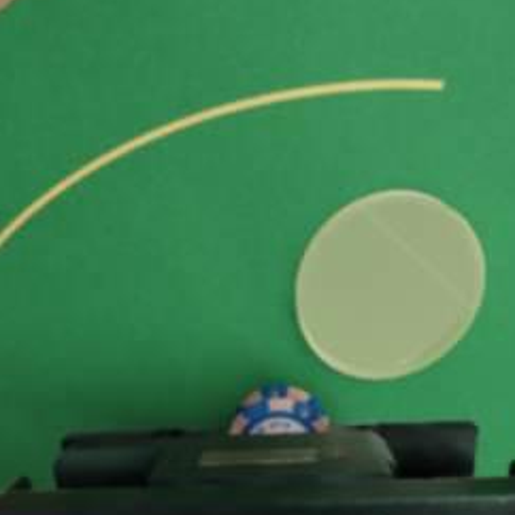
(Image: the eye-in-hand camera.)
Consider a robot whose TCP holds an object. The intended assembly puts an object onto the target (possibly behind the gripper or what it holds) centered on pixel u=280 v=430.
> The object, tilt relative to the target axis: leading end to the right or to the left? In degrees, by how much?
1° right
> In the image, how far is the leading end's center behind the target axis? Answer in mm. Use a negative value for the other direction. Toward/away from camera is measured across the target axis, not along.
-3
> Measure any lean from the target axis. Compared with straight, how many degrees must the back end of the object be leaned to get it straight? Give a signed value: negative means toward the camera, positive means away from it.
+7°
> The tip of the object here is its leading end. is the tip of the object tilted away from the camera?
yes
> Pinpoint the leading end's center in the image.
(279, 443)
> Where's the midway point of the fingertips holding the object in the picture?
(279, 444)
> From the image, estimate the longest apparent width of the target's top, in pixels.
95
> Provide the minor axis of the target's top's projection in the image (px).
77
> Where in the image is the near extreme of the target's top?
(279, 388)
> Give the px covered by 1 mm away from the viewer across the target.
1.9
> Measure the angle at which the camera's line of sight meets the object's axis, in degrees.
31
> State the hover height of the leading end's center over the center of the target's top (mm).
13
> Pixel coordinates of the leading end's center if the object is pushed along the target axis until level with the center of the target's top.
(279, 424)
